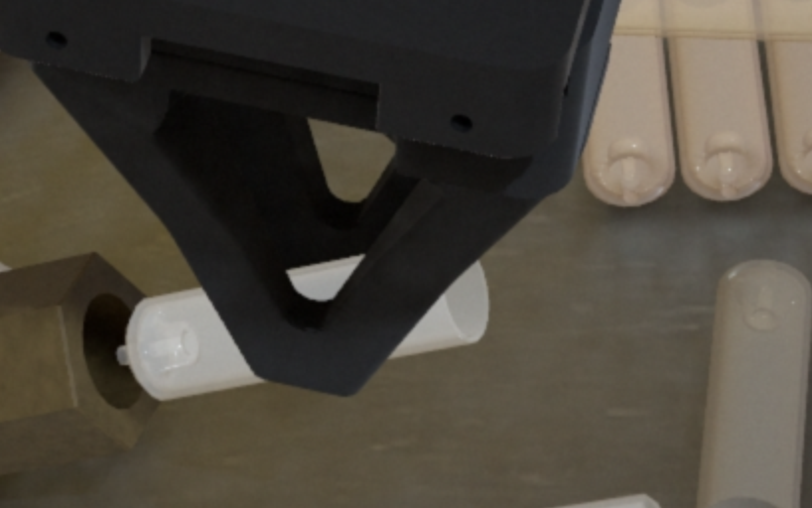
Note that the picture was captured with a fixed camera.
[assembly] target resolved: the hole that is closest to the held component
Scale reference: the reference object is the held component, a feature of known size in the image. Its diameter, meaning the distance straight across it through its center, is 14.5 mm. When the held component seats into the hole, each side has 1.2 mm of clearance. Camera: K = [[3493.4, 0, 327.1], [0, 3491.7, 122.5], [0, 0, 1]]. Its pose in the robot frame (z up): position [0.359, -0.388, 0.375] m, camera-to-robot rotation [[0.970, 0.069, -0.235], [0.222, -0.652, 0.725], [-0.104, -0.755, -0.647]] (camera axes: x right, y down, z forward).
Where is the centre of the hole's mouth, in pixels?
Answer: (114, 350)
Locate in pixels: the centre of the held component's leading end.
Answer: (121, 356)
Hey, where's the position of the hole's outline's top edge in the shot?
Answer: (103, 292)
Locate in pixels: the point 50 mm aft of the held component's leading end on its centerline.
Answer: (439, 294)
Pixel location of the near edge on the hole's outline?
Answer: (84, 356)
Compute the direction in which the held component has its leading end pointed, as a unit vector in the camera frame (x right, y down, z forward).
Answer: [-0.87, 0.19, 0.45]
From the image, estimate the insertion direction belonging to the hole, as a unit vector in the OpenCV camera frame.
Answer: [-0.87, 0.20, 0.45]
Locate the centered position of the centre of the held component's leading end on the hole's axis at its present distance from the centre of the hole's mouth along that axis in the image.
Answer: (144, 344)
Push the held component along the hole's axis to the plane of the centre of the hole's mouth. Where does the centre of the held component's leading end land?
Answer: (91, 362)
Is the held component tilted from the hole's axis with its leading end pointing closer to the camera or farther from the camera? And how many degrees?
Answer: 0 degrees
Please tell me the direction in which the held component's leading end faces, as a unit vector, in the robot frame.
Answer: [-0.94, 0.01, -0.35]
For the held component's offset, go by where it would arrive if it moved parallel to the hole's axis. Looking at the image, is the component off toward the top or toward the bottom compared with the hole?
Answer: It's off toward the bottom of the image.
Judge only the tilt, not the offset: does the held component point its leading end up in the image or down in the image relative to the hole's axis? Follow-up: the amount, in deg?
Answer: 0 degrees
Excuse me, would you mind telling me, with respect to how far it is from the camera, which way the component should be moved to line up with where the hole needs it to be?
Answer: Farther from the camera
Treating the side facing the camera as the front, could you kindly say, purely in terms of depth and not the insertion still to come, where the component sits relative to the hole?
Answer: In front of it
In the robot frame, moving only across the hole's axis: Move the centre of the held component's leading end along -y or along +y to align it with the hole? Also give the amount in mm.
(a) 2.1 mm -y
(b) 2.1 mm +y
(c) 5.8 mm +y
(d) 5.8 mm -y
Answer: c
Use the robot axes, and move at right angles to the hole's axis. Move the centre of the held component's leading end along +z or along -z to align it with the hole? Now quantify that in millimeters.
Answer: -z, 3.3 mm
